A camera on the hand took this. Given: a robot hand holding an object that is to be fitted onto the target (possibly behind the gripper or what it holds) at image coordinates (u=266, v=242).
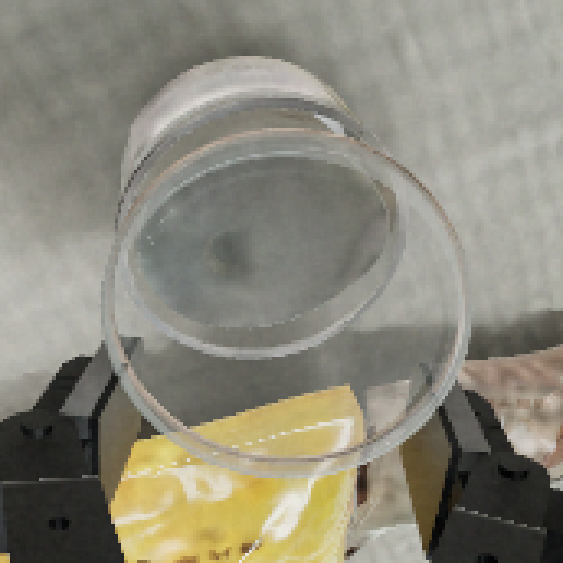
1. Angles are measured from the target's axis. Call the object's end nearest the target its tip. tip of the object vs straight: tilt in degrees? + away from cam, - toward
+14.7°

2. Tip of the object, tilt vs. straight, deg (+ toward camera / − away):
-14.7°

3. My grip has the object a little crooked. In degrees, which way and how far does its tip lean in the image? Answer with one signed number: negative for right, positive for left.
-8.0°

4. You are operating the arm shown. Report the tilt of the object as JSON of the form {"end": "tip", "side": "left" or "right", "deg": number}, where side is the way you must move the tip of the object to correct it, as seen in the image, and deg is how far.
{"end": "tip", "side": "left", "deg": 8.0}
